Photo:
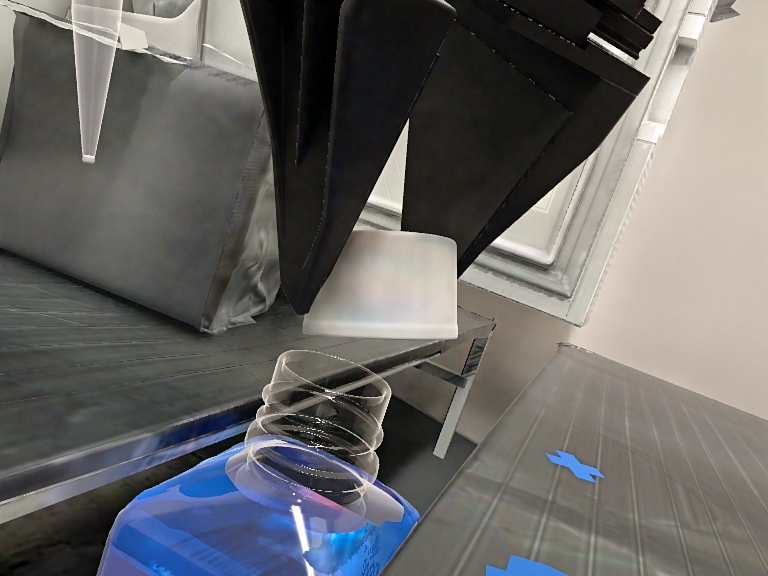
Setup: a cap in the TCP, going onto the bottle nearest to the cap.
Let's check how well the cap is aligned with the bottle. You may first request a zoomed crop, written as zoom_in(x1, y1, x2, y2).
zoom_in(190, 180, 490, 480)
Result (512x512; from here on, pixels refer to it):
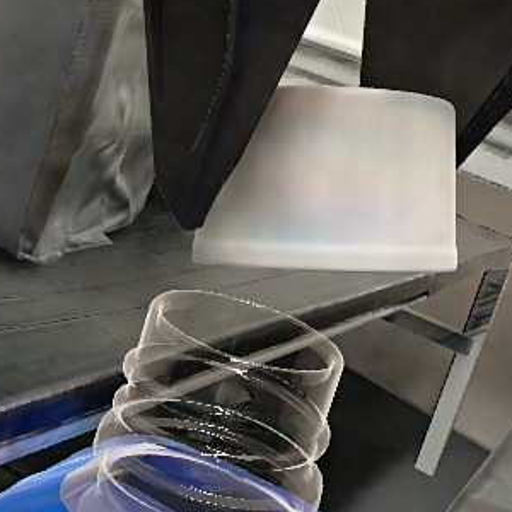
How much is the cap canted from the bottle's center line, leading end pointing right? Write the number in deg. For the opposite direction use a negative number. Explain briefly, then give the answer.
Leading end at (324, 265)
20 mm back along its center line: (329, 136)
If it were straight, that would be at (366, 143)
The difference has a component of 37.9 px left
At about 6.52 px/mm, that's 37.9 / 6.52 = 5.8 mm
Its upper end leans asin(5.8 / 20) = 17° that way, so its leading end points right
Answer: 17
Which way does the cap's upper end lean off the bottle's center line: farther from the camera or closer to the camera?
Farther
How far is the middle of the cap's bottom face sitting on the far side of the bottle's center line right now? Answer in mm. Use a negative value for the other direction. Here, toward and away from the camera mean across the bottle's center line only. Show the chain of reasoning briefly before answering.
Leading end at (324, 265), bottle at (248, 327)
Gap along the axis ≈ 15.3 mm
Pushed straight on, it lands at (293, 355)
Its miss has a component of 12.2 px closer to the camera
Scale that way ≈ 1.88 px/mm
Offset = 12.2 / 1.88 = 6.5 mm
Answer: -6.5
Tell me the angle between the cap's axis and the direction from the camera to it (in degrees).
87
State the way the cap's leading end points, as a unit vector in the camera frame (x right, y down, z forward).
[-0.04, 1.00, -0.03]
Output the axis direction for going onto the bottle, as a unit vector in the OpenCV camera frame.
[-0.32, 0.94, 0.14]
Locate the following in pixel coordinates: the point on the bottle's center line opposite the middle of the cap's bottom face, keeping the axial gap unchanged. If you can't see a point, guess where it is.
(278, 240)
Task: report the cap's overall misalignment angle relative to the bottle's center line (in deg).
20
